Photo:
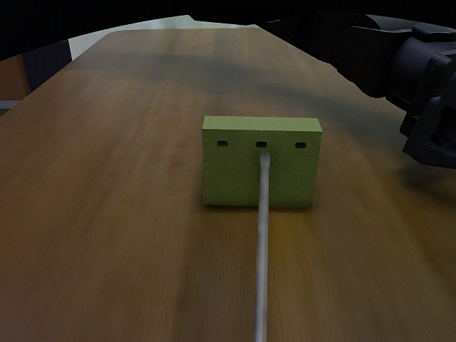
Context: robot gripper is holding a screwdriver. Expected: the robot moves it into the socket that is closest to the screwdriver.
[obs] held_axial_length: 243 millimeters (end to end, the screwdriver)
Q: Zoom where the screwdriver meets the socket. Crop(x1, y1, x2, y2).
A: crop(210, 90, 310, 190)
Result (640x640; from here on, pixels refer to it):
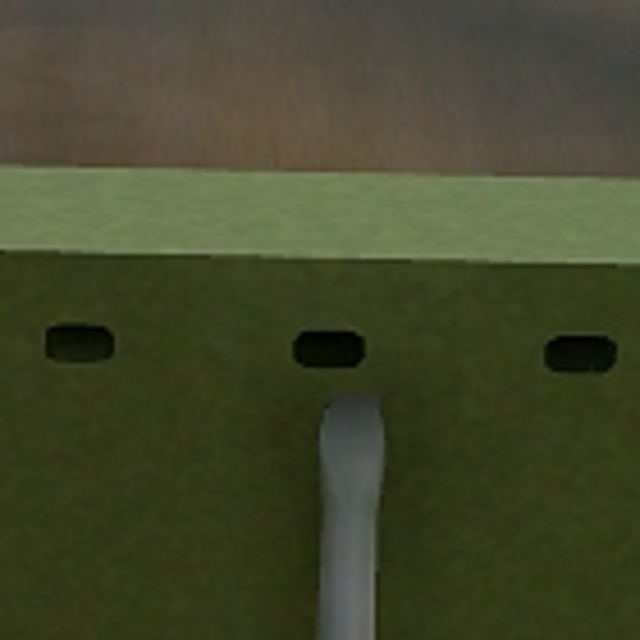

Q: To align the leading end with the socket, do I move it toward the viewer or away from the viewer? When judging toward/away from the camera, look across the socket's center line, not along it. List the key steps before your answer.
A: Leading end at (353, 396), socket at (329, 349)
Gap along the axis ≈ 4.6 mm
Pushed straight in, it lands at (351, 376)
Its miss has a component of 29.3 px away from the viewer
Scale that way ≈ 9.0 px/mm
Offset = 29.3 / 9.0 = 3.3 mm
So: toward

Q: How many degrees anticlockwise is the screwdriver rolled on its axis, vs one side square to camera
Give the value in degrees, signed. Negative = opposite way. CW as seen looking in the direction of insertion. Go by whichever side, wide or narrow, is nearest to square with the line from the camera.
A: -3

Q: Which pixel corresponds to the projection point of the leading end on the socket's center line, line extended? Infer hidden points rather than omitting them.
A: (331, 369)
